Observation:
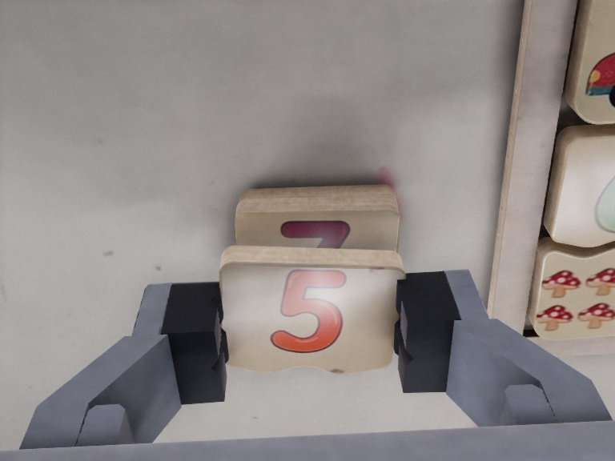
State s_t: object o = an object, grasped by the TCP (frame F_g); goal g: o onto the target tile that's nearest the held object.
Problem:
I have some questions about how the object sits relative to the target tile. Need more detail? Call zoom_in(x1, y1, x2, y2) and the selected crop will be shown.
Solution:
zoom_in(170, 161, 470, 461)
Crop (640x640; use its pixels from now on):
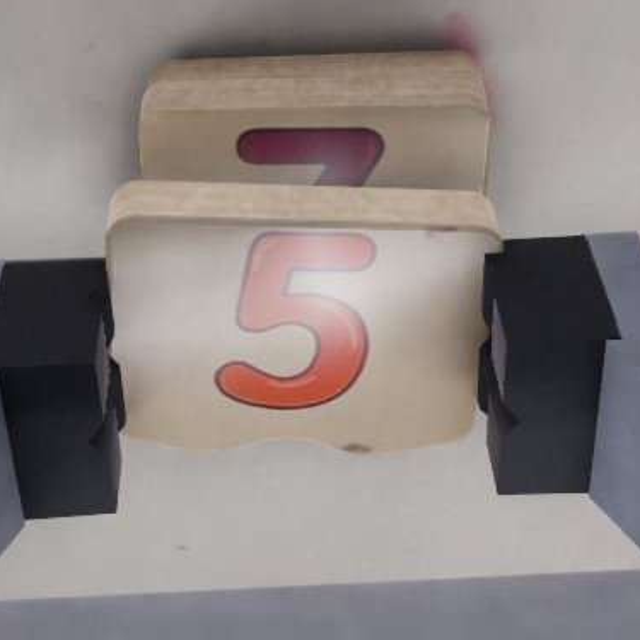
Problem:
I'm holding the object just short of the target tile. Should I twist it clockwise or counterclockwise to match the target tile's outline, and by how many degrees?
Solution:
Counterclockwise, 4 degrees.
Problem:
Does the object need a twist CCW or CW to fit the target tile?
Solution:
It needs a 4° twist CCW.
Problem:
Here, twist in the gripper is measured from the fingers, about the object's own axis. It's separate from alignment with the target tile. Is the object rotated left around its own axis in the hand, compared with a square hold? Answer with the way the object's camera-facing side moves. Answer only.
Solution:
no
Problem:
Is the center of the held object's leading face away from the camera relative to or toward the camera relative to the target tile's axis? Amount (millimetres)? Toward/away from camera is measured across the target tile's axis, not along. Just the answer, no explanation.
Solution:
0 mm
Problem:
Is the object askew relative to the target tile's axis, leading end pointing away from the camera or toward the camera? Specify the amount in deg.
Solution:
1° away
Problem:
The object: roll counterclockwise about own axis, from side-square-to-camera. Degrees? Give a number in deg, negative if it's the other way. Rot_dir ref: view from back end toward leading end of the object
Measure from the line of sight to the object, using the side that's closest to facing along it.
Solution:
-6
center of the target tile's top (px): (315, 222)
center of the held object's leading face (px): (296, 305)
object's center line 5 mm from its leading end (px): (298, 339)
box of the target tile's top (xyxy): [138, 102, 490, 327]
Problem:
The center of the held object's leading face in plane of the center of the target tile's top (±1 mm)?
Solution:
no
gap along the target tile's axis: 13 mm
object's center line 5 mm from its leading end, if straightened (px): (297, 339)
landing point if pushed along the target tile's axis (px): (292, 223)
